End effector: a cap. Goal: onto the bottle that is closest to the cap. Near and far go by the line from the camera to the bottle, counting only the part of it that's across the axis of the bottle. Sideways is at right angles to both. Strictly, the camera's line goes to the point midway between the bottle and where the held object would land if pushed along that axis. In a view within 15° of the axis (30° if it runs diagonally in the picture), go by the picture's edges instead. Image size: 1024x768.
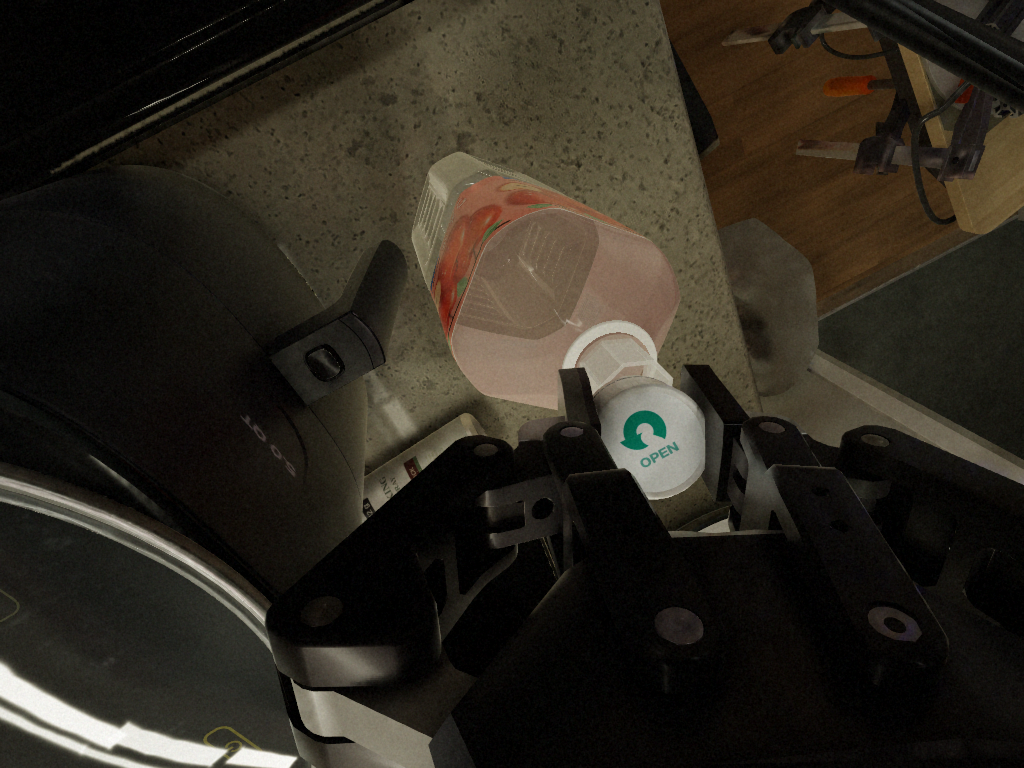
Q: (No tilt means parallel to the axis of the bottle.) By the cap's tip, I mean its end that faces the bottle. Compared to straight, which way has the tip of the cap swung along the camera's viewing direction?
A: Away from the camera
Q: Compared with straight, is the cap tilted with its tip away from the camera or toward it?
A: It's tilted with its tip away from the camera.
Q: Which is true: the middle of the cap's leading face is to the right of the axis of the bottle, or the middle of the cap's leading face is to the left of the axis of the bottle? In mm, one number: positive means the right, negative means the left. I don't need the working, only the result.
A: -6
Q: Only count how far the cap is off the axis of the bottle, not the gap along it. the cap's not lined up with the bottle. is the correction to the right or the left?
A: to the right
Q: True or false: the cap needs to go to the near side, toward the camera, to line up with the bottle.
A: True
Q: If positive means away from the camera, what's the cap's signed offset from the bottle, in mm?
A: +2 mm
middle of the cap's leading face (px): (634, 429)
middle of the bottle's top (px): (635, 397)
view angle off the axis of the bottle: 37°
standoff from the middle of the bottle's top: 9 mm
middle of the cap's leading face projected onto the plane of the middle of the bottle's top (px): (622, 414)
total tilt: 25°
